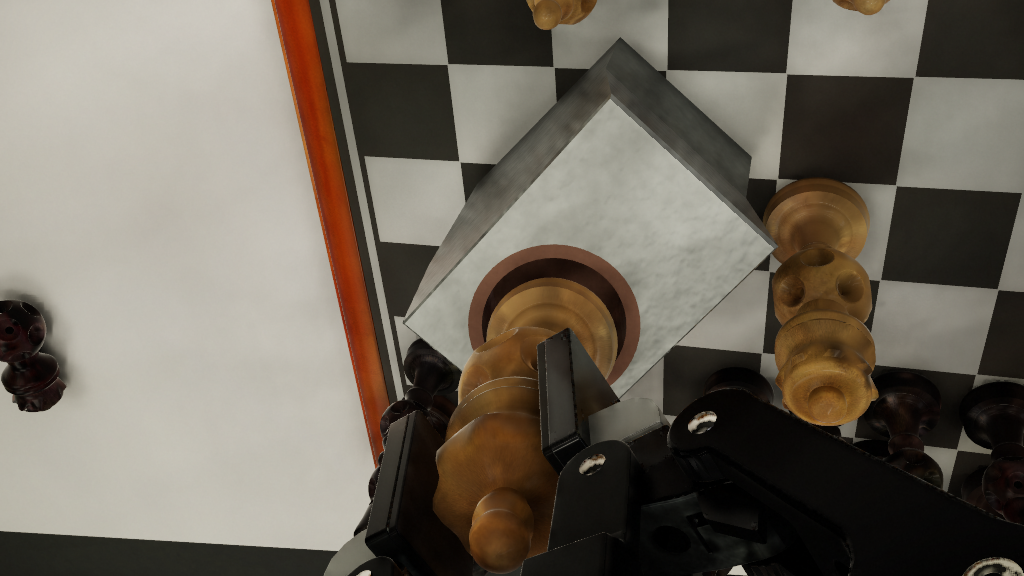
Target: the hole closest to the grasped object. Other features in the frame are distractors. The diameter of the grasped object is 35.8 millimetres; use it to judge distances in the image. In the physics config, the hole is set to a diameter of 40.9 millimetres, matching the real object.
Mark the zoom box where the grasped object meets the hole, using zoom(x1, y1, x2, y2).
zoom(330, 106, 800, 576)
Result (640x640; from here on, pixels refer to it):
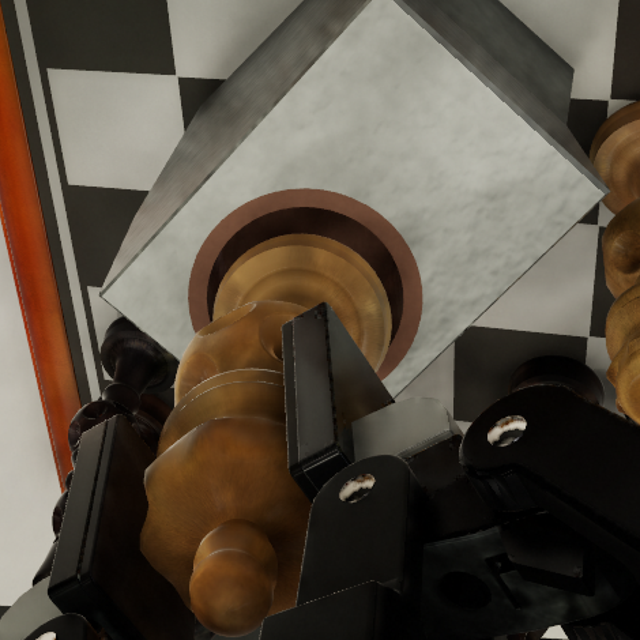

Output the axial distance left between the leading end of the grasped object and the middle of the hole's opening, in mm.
9 mm

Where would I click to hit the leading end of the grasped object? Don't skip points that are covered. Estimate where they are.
[302, 319]

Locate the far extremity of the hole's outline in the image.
[299, 389]

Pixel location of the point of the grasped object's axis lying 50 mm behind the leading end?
[270, 394]

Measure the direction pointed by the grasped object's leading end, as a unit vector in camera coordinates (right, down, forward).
[0.15, -0.20, 0.97]

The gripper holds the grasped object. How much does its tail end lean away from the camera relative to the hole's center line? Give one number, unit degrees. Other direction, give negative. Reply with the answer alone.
-8

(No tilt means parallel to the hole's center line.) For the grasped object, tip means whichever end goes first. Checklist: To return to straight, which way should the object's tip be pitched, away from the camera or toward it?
The tip should be pitched 8° toward the camera.

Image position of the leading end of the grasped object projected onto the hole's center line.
[303, 318]

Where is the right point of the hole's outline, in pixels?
[403, 306]

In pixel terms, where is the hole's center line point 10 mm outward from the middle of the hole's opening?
[303, 319]

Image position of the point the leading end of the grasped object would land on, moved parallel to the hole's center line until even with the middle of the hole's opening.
[303, 301]

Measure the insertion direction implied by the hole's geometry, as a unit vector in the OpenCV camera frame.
[0.06, -0.33, 0.94]

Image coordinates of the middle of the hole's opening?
[304, 300]

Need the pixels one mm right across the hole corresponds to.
4.8
